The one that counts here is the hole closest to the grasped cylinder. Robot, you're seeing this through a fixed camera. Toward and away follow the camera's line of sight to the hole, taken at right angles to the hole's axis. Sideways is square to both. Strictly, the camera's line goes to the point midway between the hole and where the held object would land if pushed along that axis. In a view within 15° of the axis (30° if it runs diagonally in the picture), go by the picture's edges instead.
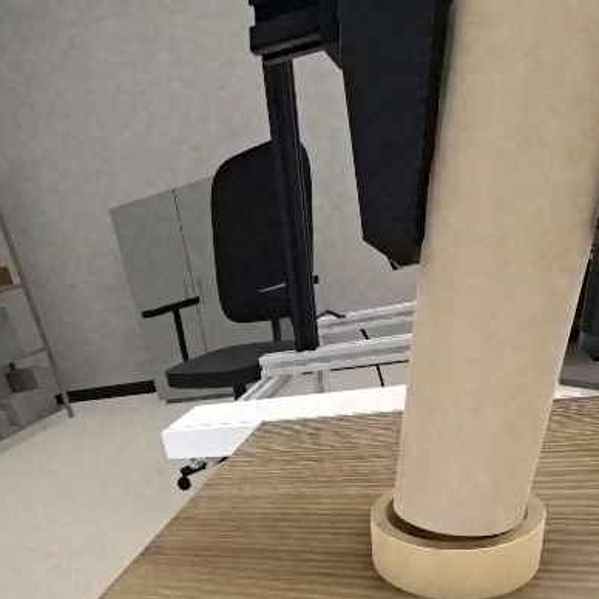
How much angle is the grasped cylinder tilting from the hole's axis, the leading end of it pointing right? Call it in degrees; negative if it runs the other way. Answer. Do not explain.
-6
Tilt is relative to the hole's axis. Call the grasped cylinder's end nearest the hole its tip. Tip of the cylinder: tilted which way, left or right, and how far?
6° to the left
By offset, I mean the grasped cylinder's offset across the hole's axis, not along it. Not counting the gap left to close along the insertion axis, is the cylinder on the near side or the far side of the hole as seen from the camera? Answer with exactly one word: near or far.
near
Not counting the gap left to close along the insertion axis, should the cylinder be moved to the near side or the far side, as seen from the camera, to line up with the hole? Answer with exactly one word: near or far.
far
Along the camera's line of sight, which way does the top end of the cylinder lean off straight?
Away from the camera
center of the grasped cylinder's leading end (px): (455, 509)
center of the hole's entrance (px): (452, 508)
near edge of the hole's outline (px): (451, 541)
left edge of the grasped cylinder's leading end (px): (393, 504)
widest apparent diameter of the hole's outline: 140 px
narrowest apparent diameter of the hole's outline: 60 px
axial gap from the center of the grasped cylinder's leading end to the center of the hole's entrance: 3 mm
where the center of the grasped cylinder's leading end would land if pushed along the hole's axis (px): (454, 519)
